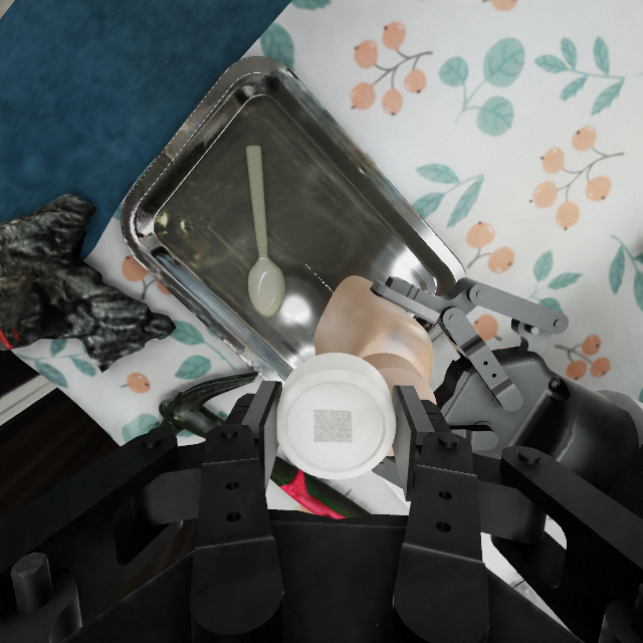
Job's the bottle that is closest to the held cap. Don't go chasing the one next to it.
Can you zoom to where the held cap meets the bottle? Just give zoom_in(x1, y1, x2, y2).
zoom_in(120, 220, 480, 580)
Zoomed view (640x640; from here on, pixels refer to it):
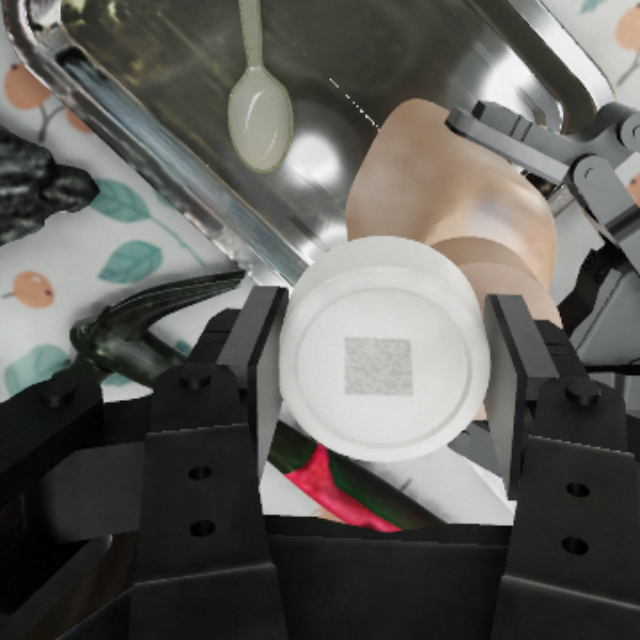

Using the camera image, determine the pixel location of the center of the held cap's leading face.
[382, 328]

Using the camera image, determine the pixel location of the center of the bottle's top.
[478, 343]

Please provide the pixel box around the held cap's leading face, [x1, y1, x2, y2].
[285, 235, 481, 416]

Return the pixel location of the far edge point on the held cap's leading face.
[409, 413]

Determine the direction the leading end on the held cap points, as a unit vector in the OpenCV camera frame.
[0.03, -0.25, 0.97]

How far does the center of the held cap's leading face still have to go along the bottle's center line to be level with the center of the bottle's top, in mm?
2.9 mm

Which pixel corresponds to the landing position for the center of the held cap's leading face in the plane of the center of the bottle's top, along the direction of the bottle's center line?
[382, 323]

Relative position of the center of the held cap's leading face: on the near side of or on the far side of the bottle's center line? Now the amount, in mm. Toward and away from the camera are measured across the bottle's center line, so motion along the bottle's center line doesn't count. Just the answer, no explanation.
Near side, 10.8 mm

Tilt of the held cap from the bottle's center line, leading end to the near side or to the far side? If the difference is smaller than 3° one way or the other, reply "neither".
neither

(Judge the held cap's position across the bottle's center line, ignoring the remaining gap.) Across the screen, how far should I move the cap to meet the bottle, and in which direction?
18.7 mm to the right

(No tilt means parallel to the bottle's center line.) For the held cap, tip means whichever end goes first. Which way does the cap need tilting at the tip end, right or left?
Left
